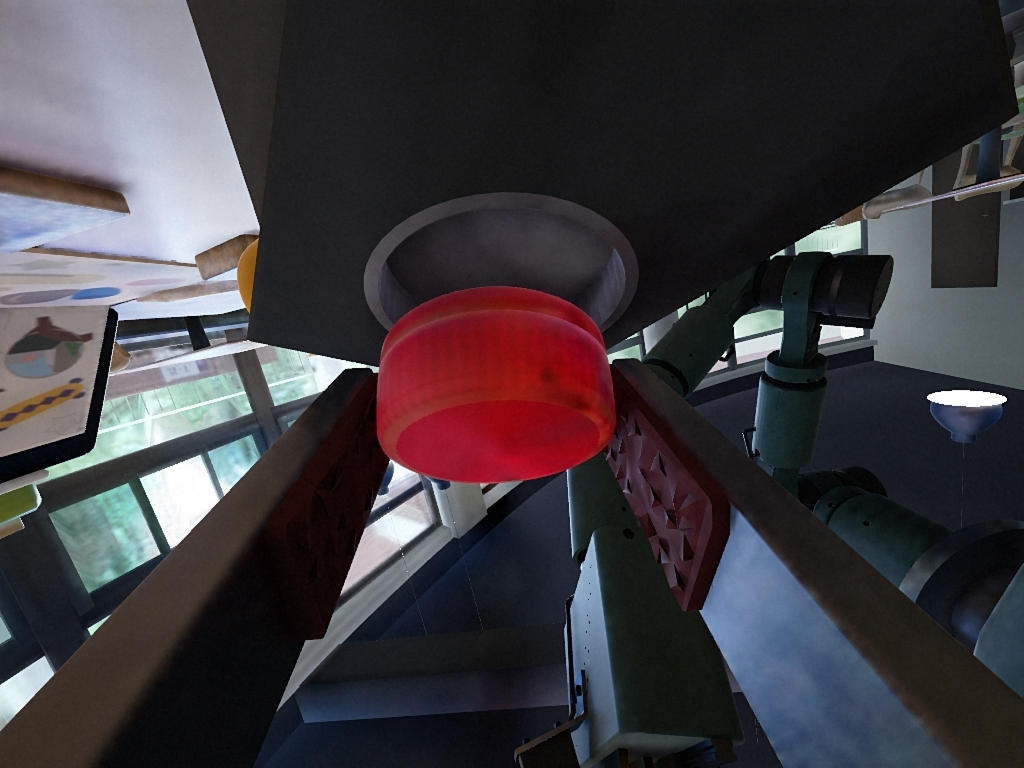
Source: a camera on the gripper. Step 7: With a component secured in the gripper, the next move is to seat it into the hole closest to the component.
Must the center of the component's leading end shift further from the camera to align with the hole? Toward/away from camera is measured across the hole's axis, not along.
No
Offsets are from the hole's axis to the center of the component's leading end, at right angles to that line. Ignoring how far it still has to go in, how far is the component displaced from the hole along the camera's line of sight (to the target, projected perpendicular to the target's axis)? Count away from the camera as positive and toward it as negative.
+8 mm
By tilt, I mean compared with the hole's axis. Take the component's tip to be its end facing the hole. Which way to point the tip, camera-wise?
Toward the camera.
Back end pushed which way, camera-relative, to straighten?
Away from the camera.
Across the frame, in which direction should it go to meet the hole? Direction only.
right
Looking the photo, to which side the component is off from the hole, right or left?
Left
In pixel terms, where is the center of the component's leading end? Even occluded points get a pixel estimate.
(494, 365)
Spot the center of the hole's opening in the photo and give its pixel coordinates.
(503, 304)
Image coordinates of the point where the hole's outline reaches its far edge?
(504, 359)
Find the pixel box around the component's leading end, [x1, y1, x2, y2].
[382, 284, 603, 415]
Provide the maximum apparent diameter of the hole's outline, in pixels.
248 px
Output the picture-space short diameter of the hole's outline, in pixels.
152 px
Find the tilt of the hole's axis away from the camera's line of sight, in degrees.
55°
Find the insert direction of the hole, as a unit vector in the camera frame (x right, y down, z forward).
[-0.06, -0.91, 0.40]
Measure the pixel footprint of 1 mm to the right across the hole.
5.6
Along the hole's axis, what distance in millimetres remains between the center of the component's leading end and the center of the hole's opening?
8 mm
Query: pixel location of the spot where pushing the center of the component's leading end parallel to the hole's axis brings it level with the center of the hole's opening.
(493, 329)
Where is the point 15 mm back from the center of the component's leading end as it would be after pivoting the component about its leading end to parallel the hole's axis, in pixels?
(498, 442)
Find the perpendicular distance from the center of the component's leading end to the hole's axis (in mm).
9 mm
